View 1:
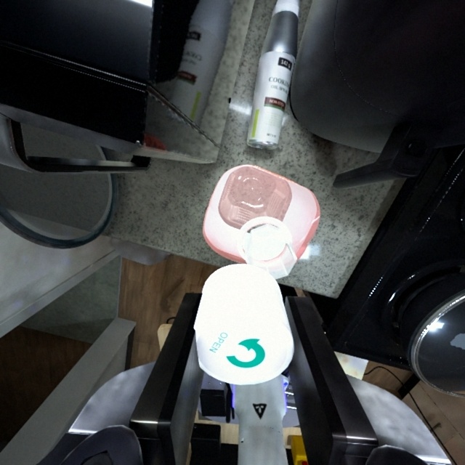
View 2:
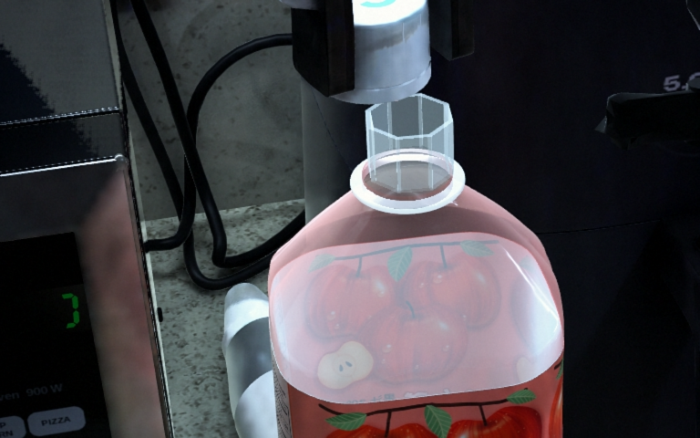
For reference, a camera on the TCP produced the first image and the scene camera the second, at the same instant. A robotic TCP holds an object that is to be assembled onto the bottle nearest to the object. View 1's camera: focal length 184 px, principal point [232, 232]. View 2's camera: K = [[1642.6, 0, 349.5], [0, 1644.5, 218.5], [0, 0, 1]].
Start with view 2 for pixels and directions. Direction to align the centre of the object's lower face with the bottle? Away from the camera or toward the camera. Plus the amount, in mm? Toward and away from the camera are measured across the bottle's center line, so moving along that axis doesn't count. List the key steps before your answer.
View 2: leading end at [372, 75], bottle at [409, 115]
View 1: leading end at [241, 297], bottle at [270, 259]
Let g be the gap along the axis, d the offset away from view 2's camera, and s the offset to the right in view 2
s ≈ -9.5 mm
In view 2 it looks 11.0 mm out along the axis: 0.85 g + 0.52 d + 0.01 s = 11.0
In view 1 it looks 11.5 mm out along the axis: 0.47 g - 0.63 d + 0.62 s = 11.5
Solving: g = 20.6 mm, d = -12.3 mm
Answer: away, 12.3 mm

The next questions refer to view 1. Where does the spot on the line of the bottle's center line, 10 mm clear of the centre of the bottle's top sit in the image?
[274, 269]

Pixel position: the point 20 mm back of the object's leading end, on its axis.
[240, 342]

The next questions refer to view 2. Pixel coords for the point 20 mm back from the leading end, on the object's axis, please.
[370, 8]

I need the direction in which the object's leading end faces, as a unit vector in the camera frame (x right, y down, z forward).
[0.04, 0.82, 0.57]

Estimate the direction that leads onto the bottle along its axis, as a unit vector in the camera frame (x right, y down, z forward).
[0.05, 0.82, 0.57]

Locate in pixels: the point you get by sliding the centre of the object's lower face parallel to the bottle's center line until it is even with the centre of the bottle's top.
[375, 140]

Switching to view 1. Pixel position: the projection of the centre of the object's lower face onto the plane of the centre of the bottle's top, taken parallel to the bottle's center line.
[241, 270]
